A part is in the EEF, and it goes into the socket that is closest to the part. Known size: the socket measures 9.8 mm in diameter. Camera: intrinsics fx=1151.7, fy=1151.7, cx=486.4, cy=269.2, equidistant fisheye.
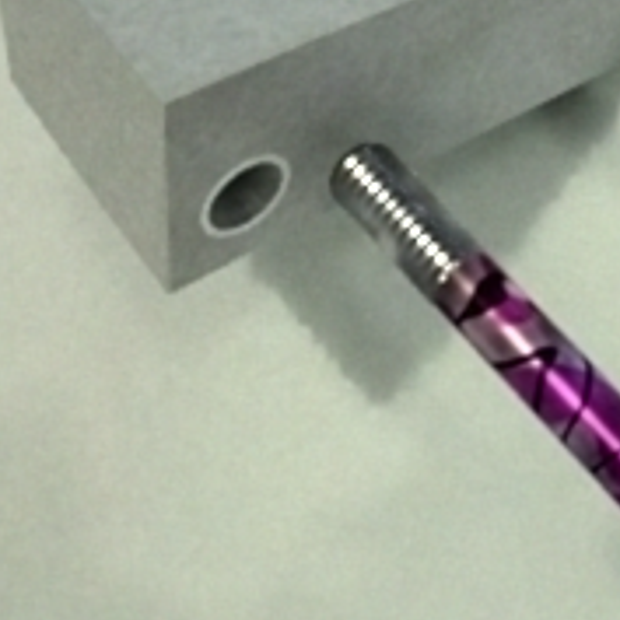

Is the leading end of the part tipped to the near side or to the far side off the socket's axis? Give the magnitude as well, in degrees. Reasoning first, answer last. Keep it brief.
If it were straight, the part would be seen about 61° from end-on
It's seen about 61° from end-on
Its back end leans 61 - 61 = 0°
Answer: 0°

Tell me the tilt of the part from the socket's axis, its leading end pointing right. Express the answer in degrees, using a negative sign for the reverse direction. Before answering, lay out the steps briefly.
Leading end at (355, 166)
30 mm back along its center line: (533, 357)
If it were straight, that would be at (533, 356)
The difference has a component of 1.2 px left
At about 9.86 px/mm, that's 1.2 / 9.86 = 0.1 mm
Its back end leans asin(0.1 / 30) = 0° that way
Answer: 0

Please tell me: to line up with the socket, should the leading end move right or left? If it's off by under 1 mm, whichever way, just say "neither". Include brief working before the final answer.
Leading end at (355, 166), socket at (245, 196)
Gap along the axis ≈ 3.9 mm
Pushed straight in, it lands at (334, 144)
Its miss has a component of 100.8 px right
Scale that way ≈ 9.03 px/mm
Offset = 100.8 / 9.03 = 11.2 mm
Answer: left

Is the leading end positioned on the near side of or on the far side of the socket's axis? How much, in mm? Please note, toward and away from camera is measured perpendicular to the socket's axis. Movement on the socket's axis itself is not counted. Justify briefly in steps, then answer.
Leading end at (355, 166), socket at (245, 196)
Gap along the axis ≈ 3.9 mm
Pushed straight in, it lands at (334, 144)
Its miss has a component of 20.3 px to the far side
Scale that way ≈ 4.62 px/mm
Offset = 20.3 / 4.62 = 4.4 mm
Answer: 4.4 mm to the far side
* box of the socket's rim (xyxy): [208, 161, 282, 230]
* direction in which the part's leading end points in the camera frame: [-0.64, -0.68, 0.35]
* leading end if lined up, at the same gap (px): (266, 220)
